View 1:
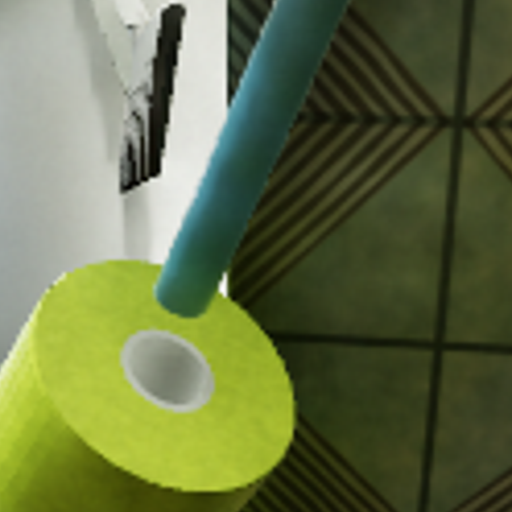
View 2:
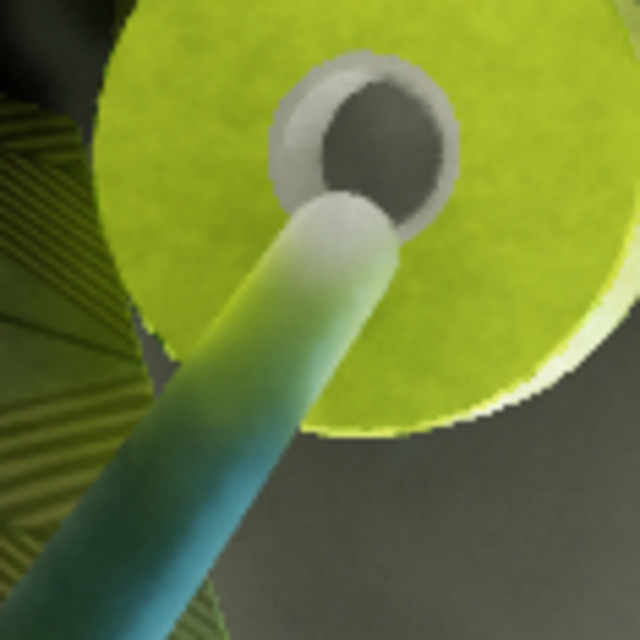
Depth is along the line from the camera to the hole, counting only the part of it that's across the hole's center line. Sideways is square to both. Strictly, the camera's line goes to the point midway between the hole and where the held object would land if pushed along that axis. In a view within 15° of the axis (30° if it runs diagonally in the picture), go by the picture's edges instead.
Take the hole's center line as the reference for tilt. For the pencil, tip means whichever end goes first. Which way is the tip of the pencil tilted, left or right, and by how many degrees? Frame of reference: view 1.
Right, 9 degrees
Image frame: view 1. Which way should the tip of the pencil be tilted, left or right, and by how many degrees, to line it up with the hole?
Left, 9 degrees
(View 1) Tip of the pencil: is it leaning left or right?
Right.
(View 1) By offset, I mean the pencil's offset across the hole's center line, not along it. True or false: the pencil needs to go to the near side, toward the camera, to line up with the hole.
True
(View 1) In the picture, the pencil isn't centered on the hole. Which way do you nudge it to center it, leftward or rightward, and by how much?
Rightward, 3.2 mm
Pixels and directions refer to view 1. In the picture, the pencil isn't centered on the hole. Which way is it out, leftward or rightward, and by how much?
Leftward, 3.2 mm
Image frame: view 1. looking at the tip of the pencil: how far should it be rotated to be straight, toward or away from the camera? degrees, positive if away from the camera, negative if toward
+11°
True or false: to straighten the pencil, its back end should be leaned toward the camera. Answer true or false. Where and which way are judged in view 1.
true
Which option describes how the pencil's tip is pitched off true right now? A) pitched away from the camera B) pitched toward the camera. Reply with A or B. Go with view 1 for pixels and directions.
B
